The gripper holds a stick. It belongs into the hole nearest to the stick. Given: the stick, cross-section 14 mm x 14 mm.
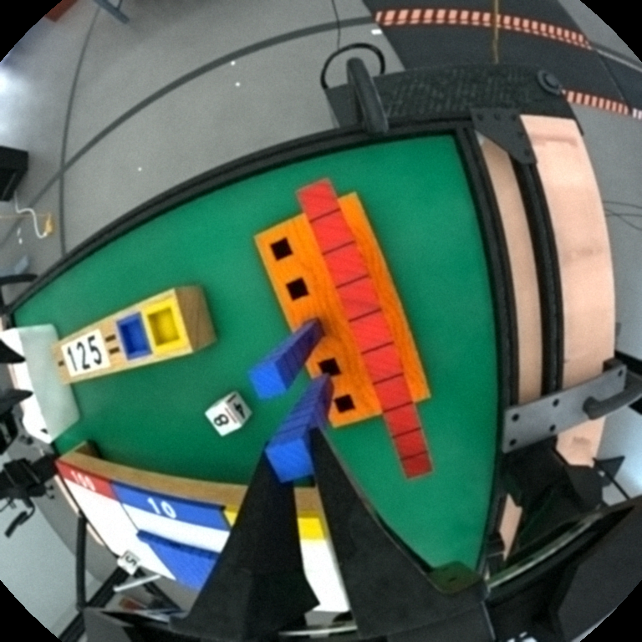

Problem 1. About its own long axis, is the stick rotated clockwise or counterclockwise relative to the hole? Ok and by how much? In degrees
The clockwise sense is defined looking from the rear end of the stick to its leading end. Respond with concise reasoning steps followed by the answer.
Across its leading end, its midline runs from [315, 385] to [331, 379]
Matched to the hole, that would run from [315, 385] to [331, 380]
So it's rolled about 1° counterclockwise
So: Counterclockwise, 1°

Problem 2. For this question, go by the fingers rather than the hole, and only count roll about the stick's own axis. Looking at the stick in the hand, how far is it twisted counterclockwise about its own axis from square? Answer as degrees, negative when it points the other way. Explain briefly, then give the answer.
Across its leading end, its midline runs from [315, 385] to [331, 379]
Square in the fingers, that would run from [315, 385] to [331, 380]
So it's rolled about 1° counterclockwise
So: 1

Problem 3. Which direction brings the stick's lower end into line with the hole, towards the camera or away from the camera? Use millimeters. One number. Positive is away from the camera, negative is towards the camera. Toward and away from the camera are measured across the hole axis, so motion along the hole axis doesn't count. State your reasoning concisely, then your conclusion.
Leading end at [323, 382], hole at [329, 368]
Gap along the axis ≈ 15.5 mm
Pushed straight in, it lands at [326, 376]
Its miss has a component of 8.5 px away from the camera
Scale that way ≈ 1.08 px/mm
Offset = 8.5 / 1.08 = 7.9 mm
So: -7.9

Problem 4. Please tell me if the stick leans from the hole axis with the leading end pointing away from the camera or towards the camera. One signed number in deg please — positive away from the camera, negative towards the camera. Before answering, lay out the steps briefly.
If it were straight, the stick would be seen about 24° from end-on
It's seen about 12° from end-on
Its rear end leans 24 - 12 = 12° towards the camera, so its leading end points away from the camera
So: 12

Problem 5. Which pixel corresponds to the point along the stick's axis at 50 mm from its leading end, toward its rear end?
[317, 398]

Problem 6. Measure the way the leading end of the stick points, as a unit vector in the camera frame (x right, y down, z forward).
[0.09, 0.02, 1.00]

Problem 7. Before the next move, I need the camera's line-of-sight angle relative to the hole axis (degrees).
21°

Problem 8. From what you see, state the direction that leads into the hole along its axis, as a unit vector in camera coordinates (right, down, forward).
[0.15, -0.17, 0.97]

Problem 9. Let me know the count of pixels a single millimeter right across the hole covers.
1.2
